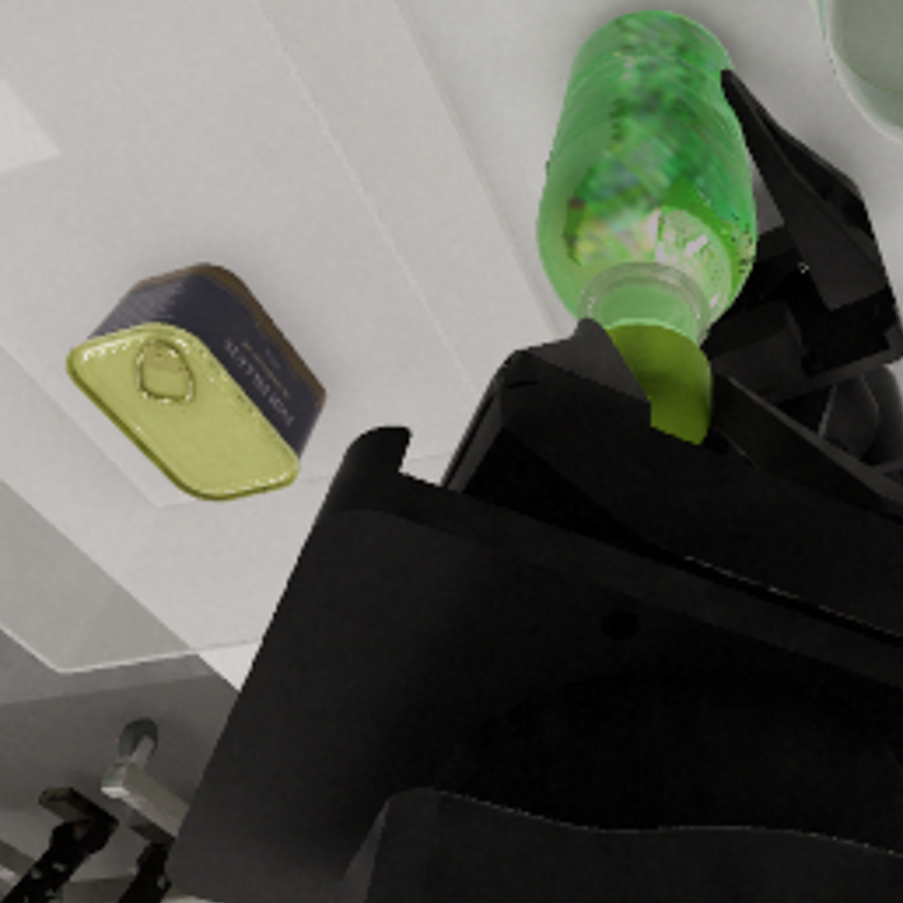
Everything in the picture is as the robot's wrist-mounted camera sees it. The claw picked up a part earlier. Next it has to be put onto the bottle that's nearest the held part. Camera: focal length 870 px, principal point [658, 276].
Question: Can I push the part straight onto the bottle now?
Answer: No. Shift the part 2 mm away from the viewer. Then slide it straight on.
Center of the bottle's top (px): [641, 361]
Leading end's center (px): [642, 376]
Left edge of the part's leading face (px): [573, 372]
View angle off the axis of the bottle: 42°
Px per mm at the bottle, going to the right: 4.4
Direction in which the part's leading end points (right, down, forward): [0.03, -0.59, 0.81]
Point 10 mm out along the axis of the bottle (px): [639, 392]
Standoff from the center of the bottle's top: 7 mm
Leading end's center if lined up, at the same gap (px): [640, 383]
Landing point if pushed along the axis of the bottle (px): [643, 355]
